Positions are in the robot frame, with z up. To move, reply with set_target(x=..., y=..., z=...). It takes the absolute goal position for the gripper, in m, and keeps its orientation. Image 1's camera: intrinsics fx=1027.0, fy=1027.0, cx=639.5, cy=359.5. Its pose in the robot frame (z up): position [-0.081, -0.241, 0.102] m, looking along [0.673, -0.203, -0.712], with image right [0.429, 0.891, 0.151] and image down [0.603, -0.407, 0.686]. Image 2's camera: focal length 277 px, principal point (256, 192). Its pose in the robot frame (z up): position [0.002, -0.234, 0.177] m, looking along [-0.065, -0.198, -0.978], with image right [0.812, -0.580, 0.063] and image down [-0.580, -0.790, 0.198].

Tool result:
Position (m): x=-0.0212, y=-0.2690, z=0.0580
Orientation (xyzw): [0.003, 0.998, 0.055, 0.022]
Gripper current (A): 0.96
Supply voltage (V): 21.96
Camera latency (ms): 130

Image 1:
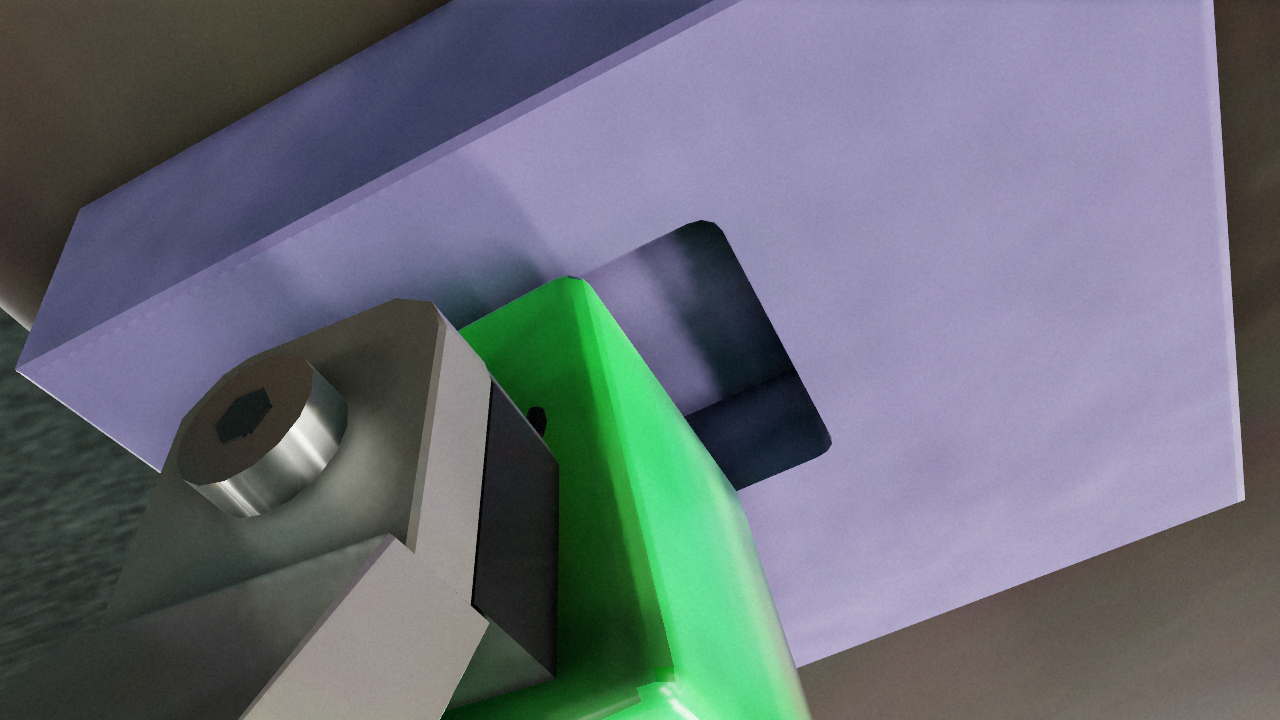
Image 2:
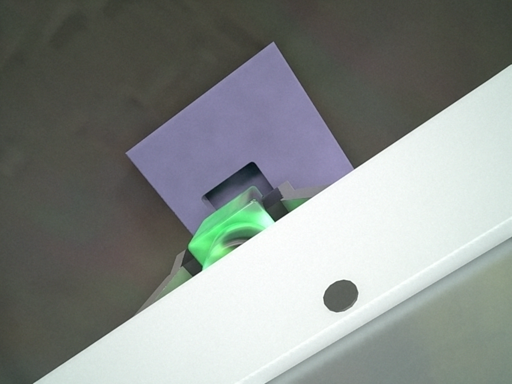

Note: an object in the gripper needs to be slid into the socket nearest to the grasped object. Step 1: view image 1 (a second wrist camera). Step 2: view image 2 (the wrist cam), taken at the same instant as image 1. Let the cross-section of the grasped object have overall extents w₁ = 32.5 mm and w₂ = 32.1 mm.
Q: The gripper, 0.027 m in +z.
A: set_target(x=-0.0212, y=-0.2690, z=0.0850)
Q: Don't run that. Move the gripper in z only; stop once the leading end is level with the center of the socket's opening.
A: set_target(x=-0.0212, y=-0.2690, z=0.0521)
